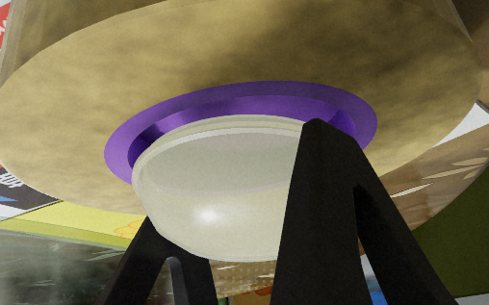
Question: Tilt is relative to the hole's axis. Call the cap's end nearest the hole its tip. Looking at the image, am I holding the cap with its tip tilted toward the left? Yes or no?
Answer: No
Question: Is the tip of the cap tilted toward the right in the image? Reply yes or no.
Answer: yes
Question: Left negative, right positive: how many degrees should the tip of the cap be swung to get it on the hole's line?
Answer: -6°
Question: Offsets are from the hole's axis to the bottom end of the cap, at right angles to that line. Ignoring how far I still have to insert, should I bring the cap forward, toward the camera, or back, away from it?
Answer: I should bring it back.
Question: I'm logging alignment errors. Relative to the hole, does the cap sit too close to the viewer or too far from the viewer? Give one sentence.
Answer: It sits too close to the viewer.
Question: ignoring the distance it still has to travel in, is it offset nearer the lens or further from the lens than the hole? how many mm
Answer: nearer the lens, 4.8 mm
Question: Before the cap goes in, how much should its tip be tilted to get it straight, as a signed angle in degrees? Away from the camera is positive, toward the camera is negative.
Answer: -7°
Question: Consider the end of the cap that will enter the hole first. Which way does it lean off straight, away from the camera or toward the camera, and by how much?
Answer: Away from the camera, 7°
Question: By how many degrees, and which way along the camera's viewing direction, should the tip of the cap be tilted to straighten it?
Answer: 7° toward the camera
